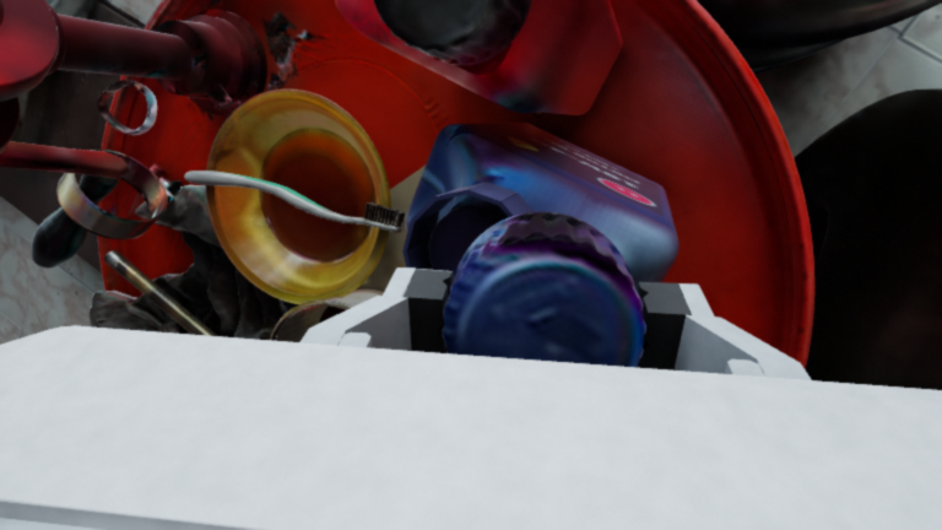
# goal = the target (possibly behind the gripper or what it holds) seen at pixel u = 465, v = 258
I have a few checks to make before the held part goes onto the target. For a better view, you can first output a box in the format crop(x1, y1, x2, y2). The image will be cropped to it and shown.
crop(380, 0, 870, 490)
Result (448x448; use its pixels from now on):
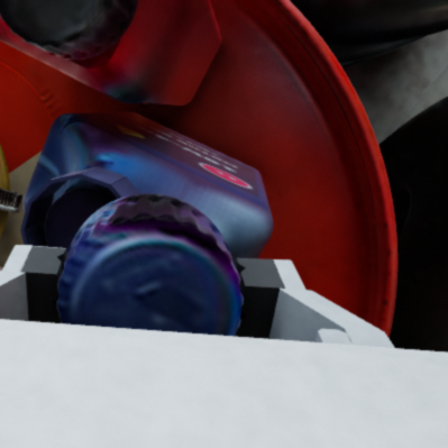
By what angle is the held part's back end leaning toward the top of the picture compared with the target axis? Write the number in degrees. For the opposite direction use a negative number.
1
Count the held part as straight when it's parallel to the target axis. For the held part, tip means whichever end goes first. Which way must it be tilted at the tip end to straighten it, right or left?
right
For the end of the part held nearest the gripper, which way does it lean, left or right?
right
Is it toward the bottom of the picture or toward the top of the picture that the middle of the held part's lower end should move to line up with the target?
Up
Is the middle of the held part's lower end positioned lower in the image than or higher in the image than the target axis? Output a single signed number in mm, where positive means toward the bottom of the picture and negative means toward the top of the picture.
5
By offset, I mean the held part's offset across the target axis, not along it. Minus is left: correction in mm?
-27 mm
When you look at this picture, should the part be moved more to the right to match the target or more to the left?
left
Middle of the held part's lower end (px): x=147, y=275
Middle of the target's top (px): x=78, y=236
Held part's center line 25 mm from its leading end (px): x=147, y=305
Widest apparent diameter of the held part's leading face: 166 px
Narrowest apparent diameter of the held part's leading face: 157 px
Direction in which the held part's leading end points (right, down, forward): [0.12, -0.23, 0.97]
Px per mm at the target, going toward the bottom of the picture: 2.8
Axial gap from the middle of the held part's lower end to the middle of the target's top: 19 mm
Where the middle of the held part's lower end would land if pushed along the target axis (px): x=157, y=258
